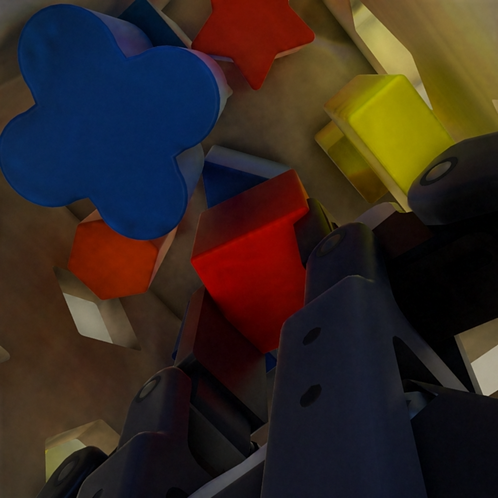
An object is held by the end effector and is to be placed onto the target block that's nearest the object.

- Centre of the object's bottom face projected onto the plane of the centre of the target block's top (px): [268, 223]
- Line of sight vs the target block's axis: 15.6°
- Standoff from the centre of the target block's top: 13.3 mm
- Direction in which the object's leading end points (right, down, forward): [0.02, -0.34, 0.94]
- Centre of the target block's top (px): [258, 223]
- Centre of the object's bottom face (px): [269, 236]

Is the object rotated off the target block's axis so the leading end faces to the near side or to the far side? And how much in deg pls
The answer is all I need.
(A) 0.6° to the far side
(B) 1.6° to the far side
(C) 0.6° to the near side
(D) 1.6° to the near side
D

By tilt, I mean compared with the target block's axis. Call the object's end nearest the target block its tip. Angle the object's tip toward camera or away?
away
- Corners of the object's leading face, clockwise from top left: [198, 213], [293, 165], [339, 258], [248, 300]

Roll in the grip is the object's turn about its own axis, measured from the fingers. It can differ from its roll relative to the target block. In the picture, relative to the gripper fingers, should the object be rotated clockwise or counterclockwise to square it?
It should be rotated counterclockwise.

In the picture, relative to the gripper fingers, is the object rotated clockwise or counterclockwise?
It's rotated clockwise.
